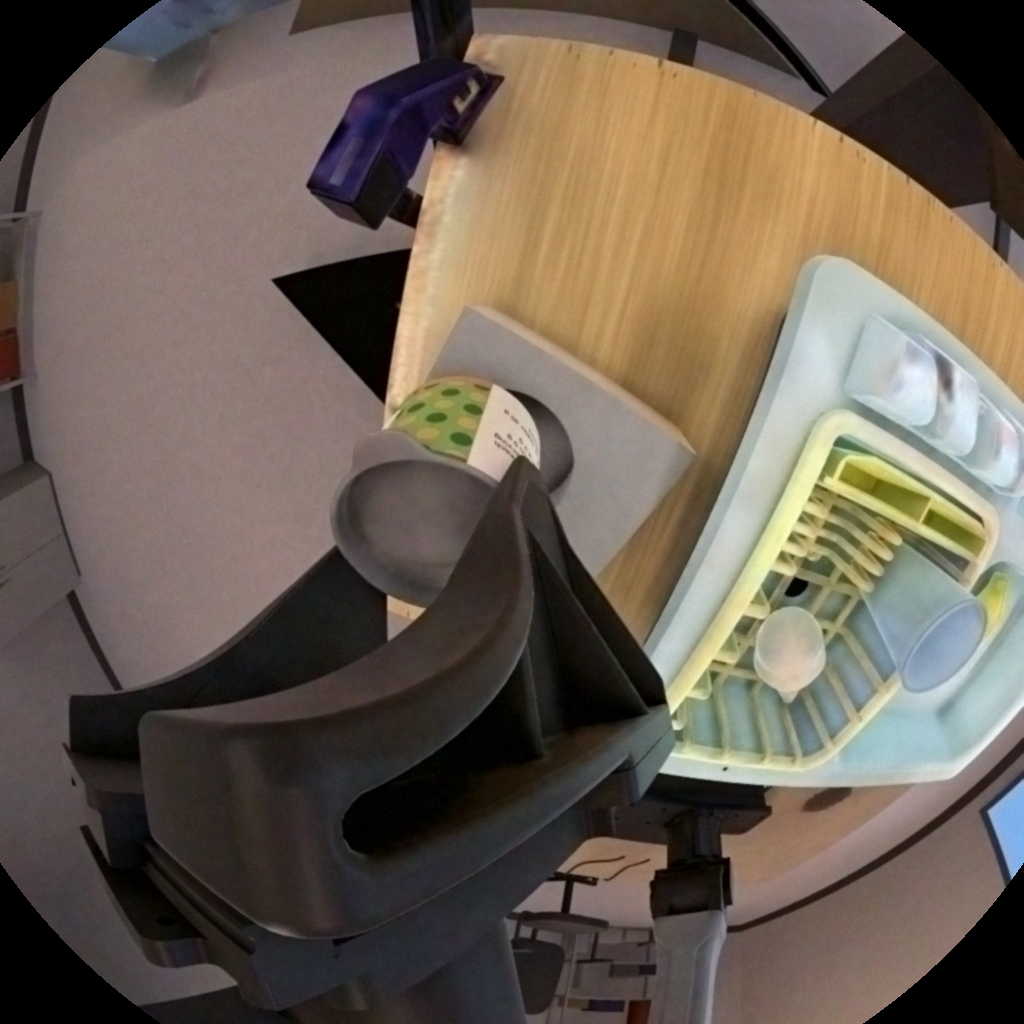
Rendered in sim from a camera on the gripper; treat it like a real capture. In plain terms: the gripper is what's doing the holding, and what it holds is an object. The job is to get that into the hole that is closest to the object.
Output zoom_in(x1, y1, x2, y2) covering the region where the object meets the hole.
zoom_in(330, 240, 660, 570)
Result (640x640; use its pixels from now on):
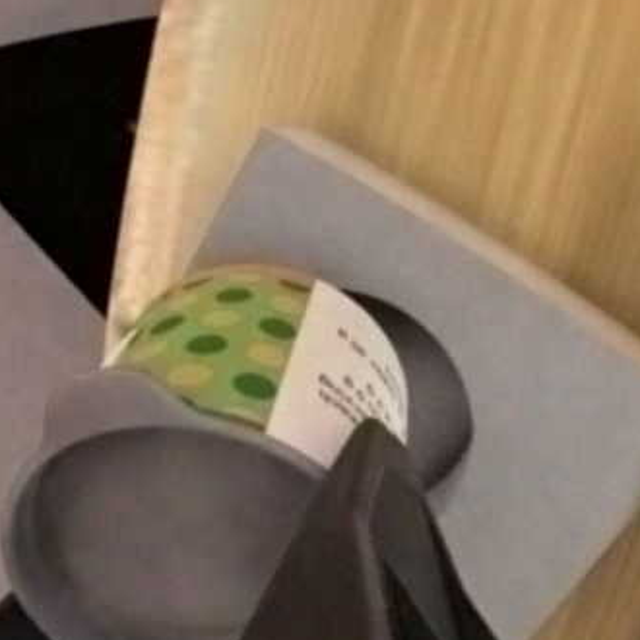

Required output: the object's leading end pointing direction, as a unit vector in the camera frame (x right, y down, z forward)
[0.10, -0.64, 0.76]

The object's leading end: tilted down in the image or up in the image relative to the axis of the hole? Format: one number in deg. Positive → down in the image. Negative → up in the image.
-14

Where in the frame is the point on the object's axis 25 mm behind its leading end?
[233, 472]

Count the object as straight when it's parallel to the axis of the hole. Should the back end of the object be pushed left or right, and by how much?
Left, 5°

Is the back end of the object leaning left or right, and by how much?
Right, 5°

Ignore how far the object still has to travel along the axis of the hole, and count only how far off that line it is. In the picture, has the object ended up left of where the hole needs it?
Yes

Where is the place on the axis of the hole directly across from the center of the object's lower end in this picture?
[313, 453]

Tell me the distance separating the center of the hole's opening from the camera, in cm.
18.5 cm

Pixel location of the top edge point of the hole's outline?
[327, 288]

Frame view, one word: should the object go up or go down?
down

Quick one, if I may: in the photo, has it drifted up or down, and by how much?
Up, 10.7 mm

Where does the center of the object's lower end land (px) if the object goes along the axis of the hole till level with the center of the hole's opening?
[279, 381]

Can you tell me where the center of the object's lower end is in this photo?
[259, 400]
